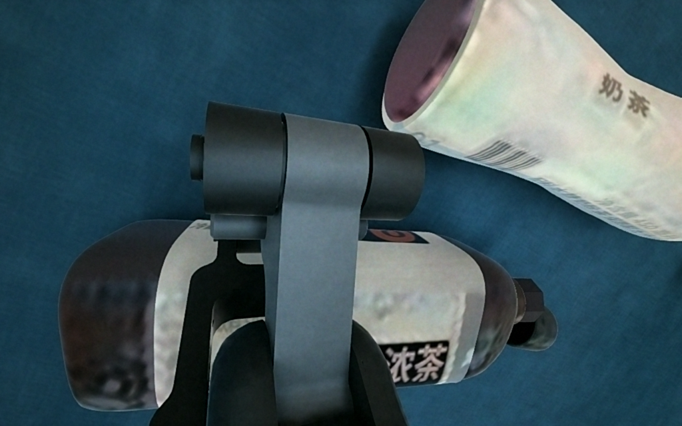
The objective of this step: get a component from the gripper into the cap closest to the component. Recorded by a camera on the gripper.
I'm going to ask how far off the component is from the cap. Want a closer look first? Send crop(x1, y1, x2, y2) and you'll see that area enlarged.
crop(320, 156, 590, 426)
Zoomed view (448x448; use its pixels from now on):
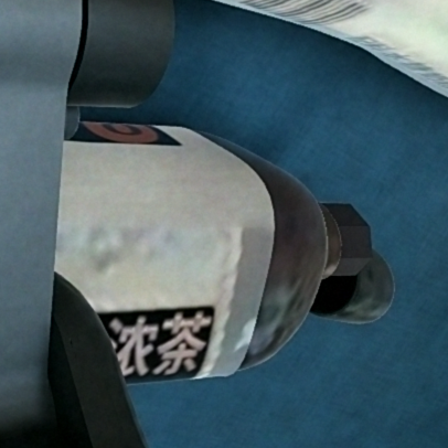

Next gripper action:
Swing the component's rear end 14 degrees up in the image and 6 degrees towards the camera, pivoting on its leading end. Shift the component 13 mm down in the image and 8 mm away from the camera. Then slide it straight in.

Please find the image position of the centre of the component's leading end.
[340, 237]

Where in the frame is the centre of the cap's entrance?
[319, 272]

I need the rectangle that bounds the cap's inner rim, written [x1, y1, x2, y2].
[288, 234, 355, 311]

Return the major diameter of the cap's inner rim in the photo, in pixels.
78 px

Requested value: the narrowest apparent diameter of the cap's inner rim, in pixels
66 px

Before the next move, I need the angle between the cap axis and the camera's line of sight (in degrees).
38 degrees

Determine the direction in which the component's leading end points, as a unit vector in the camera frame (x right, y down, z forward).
[0.97, 0.06, 0.24]

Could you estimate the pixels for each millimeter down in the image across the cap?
3.1

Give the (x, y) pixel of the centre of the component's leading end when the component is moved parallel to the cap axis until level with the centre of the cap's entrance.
[350, 240]
